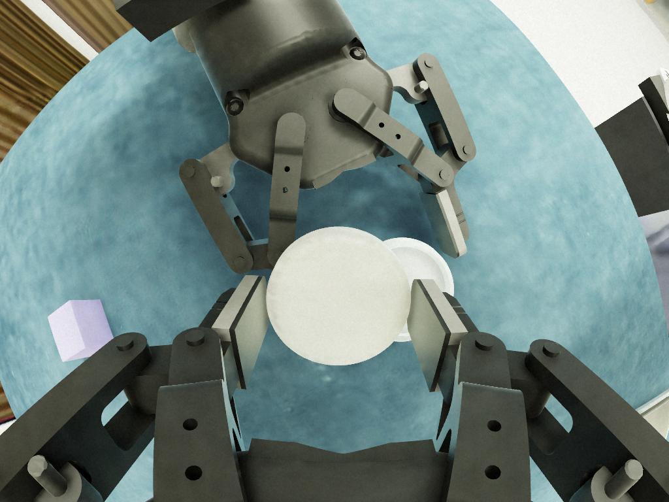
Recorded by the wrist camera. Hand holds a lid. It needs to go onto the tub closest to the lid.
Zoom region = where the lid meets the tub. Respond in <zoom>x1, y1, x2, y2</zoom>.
<zoom>80, 40, 450, 410</zoom>
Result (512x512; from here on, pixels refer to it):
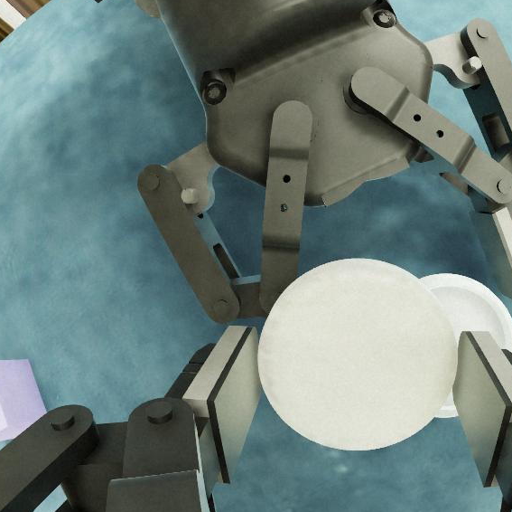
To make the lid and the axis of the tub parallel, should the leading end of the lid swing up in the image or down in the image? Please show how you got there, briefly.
Leading end at (357, 352)
10 mm back along its center line: (358, 367)
If it were straight, that would be at (356, 355)
The difference has a component of 11.9 px down in the image
At about 3.73 px/mm, that's 11.9 / 3.73 = 3.2 mm
Its rear end leans asin(3.2 / 10) = 19° that way, so its leading end points up in the image
Final answer: down
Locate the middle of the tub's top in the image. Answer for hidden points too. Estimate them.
(452, 347)
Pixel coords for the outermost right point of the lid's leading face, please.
(451, 350)
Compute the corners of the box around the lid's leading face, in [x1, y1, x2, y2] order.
[262, 258, 450, 432]
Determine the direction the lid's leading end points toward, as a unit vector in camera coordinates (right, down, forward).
[-0.01, -0.24, 0.97]
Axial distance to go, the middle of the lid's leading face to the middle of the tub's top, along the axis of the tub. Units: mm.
Hard to tell when looking along the axis: roughly 4 to 19 mm. A side view would settle it.
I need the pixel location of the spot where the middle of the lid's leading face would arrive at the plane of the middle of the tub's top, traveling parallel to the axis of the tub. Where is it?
(358, 351)
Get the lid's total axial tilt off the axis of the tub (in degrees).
19°
